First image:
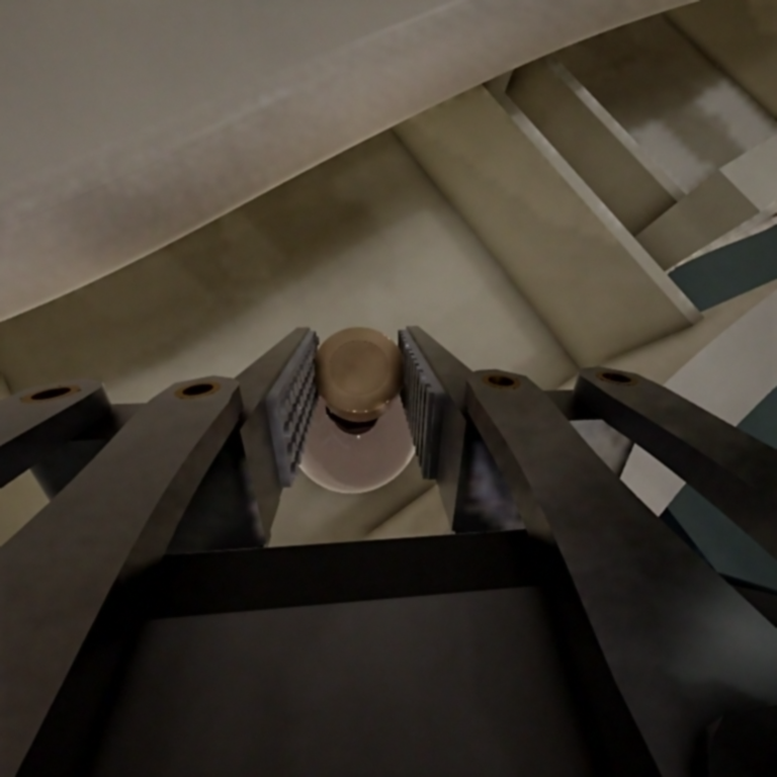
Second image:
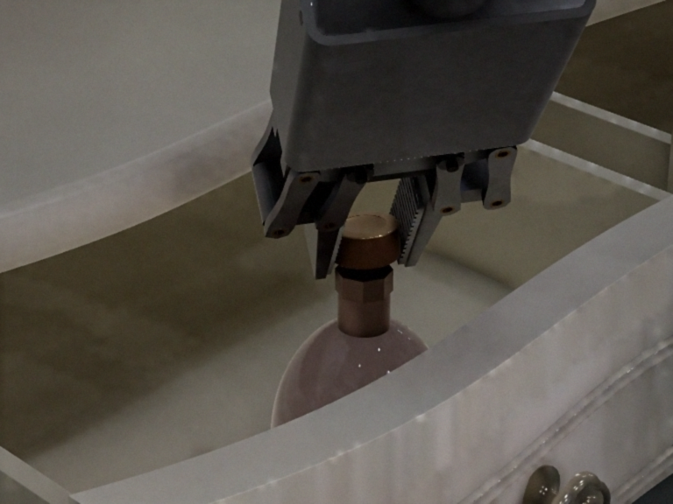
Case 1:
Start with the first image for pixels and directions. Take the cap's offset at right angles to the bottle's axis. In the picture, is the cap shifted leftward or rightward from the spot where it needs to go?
It's shifted rightward.
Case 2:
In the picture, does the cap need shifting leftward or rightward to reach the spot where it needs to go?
It needs shifting leftward.
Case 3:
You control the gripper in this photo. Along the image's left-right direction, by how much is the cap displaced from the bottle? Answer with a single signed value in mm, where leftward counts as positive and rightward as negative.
-2 mm
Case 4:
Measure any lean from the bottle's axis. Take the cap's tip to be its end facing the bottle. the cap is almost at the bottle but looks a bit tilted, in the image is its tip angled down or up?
its tip is angled down.
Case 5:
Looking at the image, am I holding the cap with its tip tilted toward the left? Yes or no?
No
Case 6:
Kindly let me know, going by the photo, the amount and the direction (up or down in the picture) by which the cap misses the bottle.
Up, 5 mm
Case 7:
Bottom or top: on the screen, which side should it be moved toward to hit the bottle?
bottom
